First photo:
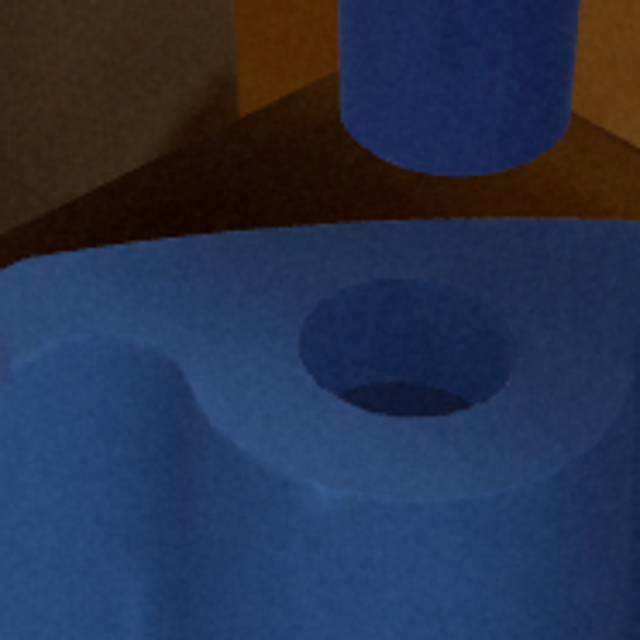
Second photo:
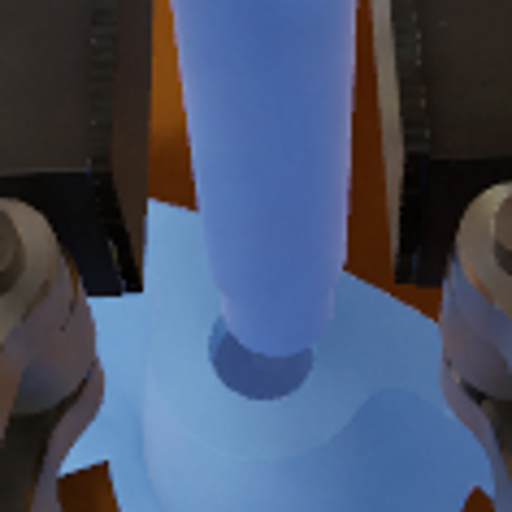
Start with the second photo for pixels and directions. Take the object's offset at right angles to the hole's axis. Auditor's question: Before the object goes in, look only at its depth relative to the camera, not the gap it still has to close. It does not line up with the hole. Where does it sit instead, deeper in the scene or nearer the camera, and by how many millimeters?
Nearer the camera, 0.6 mm

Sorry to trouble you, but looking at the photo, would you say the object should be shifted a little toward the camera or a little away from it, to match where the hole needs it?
away

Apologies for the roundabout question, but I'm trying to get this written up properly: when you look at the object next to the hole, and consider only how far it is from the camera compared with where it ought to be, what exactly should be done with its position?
Move it farther from the camera

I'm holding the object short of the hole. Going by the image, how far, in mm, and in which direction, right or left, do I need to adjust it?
2.8 mm, left

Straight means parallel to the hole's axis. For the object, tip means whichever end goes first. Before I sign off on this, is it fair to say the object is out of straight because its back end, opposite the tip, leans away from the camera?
Yes

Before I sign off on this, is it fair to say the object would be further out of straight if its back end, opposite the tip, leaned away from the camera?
Yes
